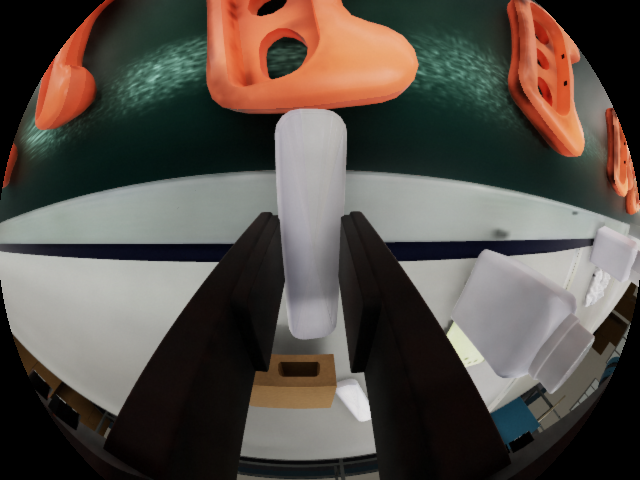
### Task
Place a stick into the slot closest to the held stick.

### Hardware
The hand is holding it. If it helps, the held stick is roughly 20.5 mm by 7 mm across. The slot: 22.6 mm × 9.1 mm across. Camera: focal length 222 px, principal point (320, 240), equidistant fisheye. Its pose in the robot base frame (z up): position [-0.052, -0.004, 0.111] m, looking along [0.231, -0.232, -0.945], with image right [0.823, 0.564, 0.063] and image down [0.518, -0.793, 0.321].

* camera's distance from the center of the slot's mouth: 12.6 cm
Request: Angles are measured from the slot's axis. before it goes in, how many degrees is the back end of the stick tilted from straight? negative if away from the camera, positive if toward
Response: -7°
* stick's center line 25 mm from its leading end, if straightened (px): (313, 298)
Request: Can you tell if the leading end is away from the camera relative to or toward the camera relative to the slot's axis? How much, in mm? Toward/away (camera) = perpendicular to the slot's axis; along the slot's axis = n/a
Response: away, 4.2 mm
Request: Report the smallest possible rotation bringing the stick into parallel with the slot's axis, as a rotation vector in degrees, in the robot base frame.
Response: [6, 4, -1]
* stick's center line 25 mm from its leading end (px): (312, 292)
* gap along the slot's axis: 29.3 mm
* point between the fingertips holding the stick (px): (311, 245)
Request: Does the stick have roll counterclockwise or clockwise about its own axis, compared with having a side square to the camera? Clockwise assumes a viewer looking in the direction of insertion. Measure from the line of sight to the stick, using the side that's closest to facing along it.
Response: counterclockwise
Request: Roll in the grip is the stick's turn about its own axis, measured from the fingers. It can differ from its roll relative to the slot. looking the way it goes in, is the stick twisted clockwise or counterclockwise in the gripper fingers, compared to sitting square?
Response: counterclockwise
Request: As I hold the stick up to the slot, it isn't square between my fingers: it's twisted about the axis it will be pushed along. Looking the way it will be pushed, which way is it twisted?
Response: Counterclockwise
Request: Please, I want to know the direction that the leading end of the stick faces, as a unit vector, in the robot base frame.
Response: [0.56, -0.82, -0.13]
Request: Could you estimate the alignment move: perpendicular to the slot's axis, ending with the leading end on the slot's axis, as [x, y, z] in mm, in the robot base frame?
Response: [-5.8, -5.2, 4.3]
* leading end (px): (313, 334)
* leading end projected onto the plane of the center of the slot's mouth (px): (313, 362)
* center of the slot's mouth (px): (299, 369)
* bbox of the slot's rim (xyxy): [278, 361, 320, 376]
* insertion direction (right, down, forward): [-0.02, 0.84, 0.55]
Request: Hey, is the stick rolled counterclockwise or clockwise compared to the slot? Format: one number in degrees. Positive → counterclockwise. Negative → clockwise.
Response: +7
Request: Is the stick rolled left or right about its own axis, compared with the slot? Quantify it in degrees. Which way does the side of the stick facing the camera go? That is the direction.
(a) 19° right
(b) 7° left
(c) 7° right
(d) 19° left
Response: c
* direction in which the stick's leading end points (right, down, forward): [-0.01, 0.90, 0.44]
